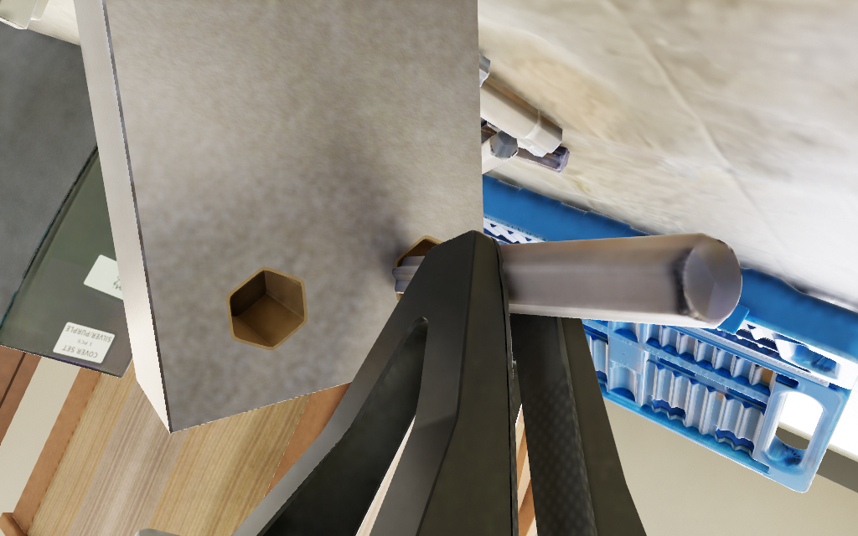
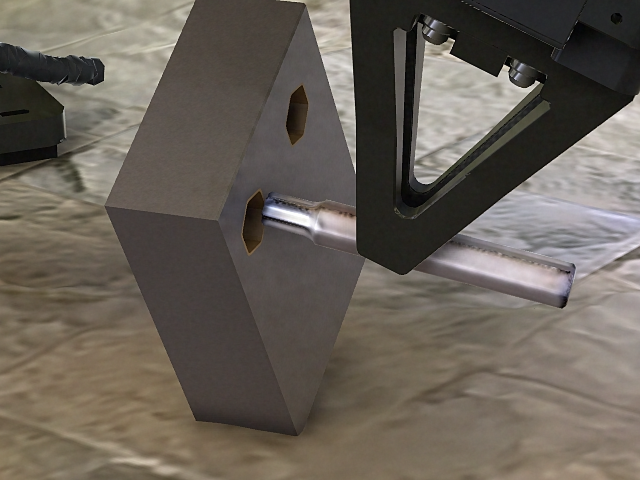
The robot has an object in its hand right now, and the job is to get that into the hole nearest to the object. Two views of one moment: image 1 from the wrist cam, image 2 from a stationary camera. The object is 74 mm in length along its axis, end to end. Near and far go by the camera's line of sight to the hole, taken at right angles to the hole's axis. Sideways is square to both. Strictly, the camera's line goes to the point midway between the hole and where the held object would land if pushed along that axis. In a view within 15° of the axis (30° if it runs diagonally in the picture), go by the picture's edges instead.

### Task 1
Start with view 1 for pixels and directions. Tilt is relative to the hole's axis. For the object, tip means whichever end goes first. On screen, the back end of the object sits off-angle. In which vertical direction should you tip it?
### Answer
Down
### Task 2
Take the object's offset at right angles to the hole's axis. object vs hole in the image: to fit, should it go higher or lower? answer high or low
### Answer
high
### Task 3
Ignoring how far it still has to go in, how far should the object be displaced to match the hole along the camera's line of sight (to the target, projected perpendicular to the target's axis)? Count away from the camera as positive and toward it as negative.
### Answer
+4.3 mm
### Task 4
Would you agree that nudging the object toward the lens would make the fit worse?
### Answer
Yes
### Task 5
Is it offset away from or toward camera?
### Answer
Toward
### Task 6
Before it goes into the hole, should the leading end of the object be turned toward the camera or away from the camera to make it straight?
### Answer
toward
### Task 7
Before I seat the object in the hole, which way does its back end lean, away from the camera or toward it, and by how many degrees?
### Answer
Toward the camera, by 8 degrees.
